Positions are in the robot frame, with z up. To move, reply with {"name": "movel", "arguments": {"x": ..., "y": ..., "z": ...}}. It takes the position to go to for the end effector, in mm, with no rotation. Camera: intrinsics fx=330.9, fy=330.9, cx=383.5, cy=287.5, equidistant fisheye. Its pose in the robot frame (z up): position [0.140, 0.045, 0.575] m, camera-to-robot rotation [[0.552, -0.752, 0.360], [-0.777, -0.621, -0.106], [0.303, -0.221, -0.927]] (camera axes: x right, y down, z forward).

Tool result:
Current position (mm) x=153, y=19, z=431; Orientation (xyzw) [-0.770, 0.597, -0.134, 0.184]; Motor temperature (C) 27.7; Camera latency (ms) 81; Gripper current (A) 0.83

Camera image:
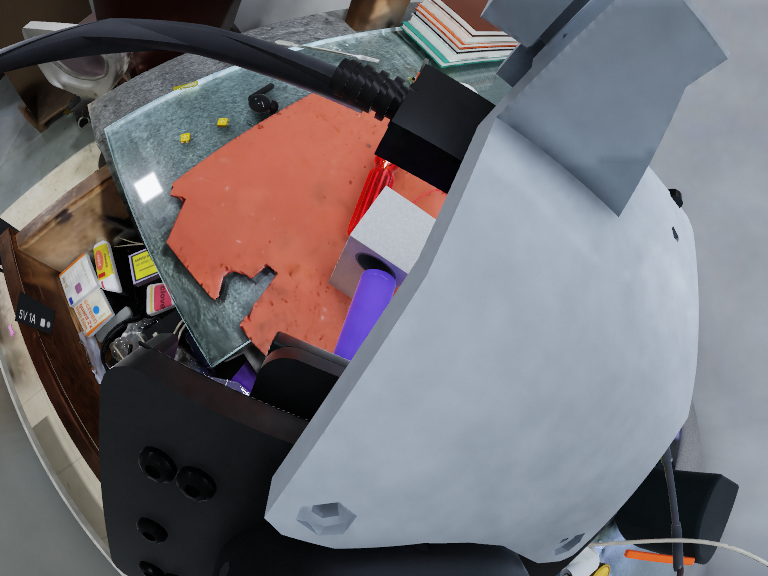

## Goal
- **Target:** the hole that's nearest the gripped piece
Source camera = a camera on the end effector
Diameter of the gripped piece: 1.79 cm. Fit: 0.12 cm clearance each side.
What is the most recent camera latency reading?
81 ms
